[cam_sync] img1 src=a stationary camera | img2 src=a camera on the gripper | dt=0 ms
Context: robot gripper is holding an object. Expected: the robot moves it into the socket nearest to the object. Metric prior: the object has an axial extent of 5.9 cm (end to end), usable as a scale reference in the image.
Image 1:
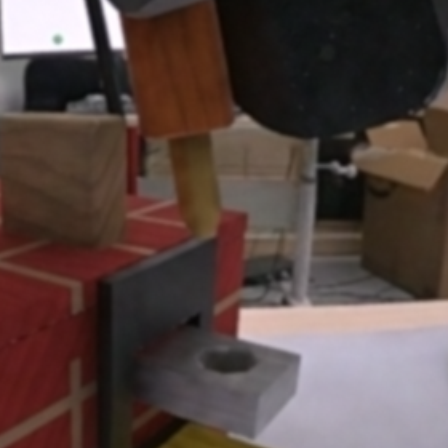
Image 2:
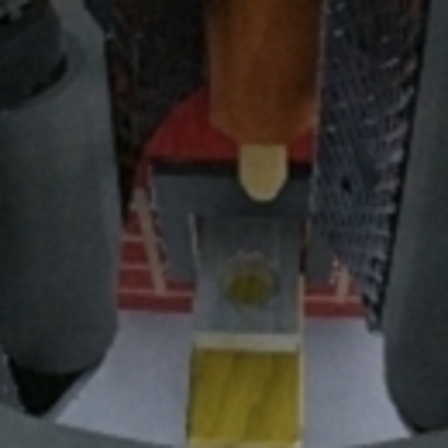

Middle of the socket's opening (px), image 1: [226, 359]
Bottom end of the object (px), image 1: [204, 237]
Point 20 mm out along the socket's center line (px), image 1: [235, 227]
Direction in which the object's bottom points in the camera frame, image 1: [0.17, 0.98, 0.14]
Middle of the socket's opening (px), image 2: [247, 280]
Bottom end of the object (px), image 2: [262, 192]
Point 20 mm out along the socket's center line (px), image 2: [247, 219]
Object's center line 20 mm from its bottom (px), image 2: [264, 86]
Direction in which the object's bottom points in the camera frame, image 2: [-0.01, 0.78, 0.62]
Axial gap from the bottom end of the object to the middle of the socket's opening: 17.3 mm
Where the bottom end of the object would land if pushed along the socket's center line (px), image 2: [260, 247]
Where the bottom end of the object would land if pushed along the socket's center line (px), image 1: [198, 345]
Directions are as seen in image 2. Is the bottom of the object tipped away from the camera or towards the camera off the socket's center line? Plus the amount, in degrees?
11 deg towards
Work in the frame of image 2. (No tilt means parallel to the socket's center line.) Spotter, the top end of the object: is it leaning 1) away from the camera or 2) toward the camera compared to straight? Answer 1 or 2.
1
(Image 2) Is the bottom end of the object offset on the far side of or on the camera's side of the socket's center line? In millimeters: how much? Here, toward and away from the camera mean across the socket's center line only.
5.8 mm to the far side
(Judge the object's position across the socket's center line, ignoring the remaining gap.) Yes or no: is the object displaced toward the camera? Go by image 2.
No
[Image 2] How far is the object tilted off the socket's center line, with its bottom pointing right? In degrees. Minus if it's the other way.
0
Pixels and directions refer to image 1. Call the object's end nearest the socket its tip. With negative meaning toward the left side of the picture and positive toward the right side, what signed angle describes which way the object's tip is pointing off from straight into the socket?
+10°
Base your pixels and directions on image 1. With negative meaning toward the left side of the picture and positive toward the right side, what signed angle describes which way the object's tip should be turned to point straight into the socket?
-10°
